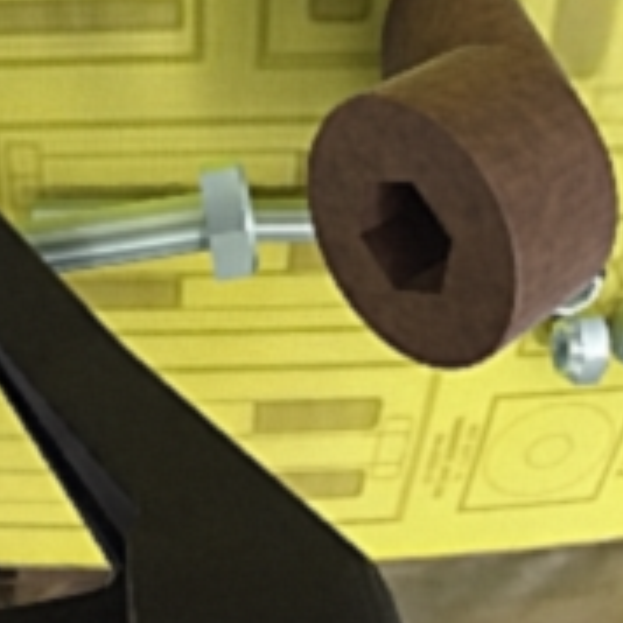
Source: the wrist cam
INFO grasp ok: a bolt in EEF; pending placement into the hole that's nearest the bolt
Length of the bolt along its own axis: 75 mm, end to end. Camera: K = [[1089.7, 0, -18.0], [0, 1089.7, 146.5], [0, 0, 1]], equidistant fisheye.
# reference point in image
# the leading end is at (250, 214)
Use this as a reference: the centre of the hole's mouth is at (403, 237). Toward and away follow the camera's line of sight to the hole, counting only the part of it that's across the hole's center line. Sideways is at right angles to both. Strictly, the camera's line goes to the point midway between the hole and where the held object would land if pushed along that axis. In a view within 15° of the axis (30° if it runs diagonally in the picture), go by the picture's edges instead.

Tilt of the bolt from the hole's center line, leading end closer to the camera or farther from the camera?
Closer

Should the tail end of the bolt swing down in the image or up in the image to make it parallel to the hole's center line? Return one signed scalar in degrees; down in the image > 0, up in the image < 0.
18

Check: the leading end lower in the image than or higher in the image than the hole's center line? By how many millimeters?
Higher, 10.9 mm

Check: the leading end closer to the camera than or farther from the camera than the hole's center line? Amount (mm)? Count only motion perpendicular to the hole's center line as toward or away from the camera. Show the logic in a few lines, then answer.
Leading end at (250, 214), hole at (403, 237)
Gap along the axis ≈ 13.1 mm
Pushed straight in, it lands at (330, 175)
Its miss has a component of 36.9 px farther from the camera
Scale that way ≈ 4.96 px/mm
Offset = 36.9 / 4.96 = 7.4 mm
So: Farther, 7.4 mm
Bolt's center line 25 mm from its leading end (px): (46, 246)
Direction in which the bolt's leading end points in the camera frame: [0.96, -0.16, -0.21]
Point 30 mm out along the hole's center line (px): (205, 345)
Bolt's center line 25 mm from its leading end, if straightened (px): (73, 297)
